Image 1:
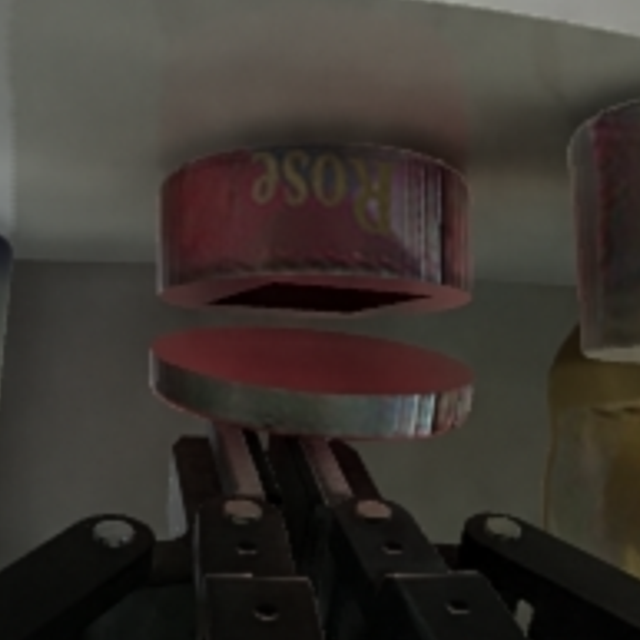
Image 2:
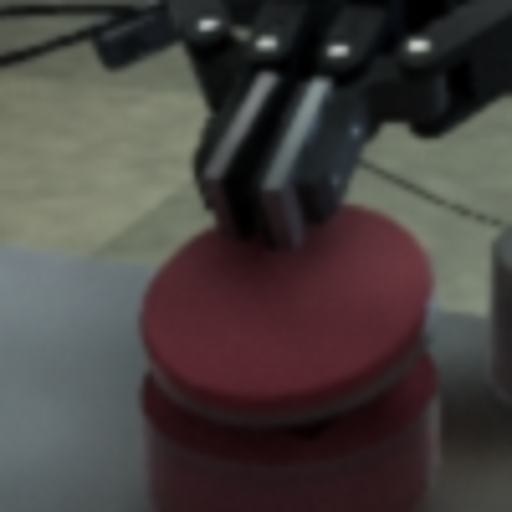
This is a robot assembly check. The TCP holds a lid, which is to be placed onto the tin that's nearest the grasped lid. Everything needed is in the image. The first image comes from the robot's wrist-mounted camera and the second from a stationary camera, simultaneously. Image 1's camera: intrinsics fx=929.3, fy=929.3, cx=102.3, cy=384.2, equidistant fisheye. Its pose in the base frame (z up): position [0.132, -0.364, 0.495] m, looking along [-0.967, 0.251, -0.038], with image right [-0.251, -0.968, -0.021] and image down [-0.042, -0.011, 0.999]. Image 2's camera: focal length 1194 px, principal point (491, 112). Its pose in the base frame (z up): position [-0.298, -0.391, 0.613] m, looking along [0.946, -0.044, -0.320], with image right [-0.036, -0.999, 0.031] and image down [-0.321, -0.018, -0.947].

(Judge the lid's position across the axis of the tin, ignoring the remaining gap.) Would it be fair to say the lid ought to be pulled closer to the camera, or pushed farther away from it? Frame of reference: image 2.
pulled
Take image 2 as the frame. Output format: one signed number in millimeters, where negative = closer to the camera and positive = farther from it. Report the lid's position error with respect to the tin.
6.5
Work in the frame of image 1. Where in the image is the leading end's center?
(313, 355)
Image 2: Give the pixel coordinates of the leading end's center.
(293, 315)
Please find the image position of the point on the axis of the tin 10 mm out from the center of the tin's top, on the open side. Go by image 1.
(315, 347)
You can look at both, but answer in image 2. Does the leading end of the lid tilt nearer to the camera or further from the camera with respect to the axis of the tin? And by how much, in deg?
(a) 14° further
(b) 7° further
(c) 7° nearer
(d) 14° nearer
a
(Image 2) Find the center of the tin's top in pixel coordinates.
(291, 377)
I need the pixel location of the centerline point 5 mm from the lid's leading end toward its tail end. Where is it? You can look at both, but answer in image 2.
(289, 299)
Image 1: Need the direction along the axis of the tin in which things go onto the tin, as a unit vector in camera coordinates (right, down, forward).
[0.02, -1.00, 0.04]
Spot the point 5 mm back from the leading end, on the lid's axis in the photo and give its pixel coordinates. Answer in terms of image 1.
(310, 380)
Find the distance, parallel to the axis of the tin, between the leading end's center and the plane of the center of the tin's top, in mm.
12.1 mm
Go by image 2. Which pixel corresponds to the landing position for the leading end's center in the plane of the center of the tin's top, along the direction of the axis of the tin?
(294, 362)
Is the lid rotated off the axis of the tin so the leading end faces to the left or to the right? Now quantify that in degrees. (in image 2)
7° right
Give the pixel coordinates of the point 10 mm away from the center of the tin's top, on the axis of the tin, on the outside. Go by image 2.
(290, 338)
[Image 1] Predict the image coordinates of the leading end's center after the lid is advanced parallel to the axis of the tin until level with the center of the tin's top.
(313, 295)
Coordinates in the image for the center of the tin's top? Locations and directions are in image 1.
(315, 299)
